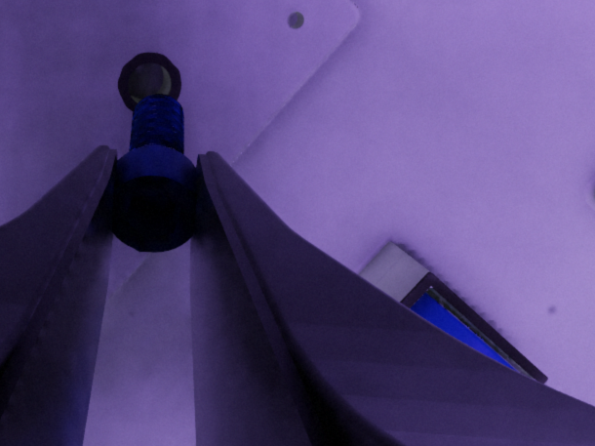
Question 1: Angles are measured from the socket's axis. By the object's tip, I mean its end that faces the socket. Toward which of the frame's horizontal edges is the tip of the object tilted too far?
Toward the top edge
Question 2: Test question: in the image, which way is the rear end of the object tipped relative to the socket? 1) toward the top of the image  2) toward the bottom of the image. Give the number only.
2
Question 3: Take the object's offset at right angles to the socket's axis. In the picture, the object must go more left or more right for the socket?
More right
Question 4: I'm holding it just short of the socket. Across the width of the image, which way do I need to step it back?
To the right.
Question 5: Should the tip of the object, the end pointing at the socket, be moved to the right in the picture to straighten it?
No
